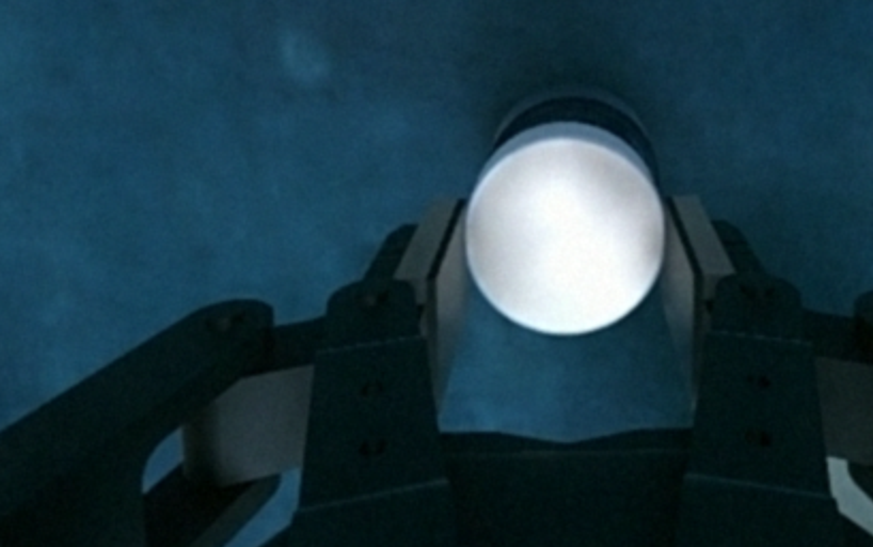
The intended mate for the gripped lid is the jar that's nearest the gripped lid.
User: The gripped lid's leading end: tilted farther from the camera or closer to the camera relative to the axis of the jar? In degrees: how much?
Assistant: Farther, 0.4°
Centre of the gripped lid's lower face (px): (565,215)
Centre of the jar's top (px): (573,199)
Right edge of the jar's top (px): (655,194)
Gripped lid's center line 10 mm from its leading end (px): (565,233)
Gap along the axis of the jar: 9 mm
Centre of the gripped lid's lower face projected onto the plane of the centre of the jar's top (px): (565,201)
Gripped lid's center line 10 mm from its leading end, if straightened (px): (566,233)
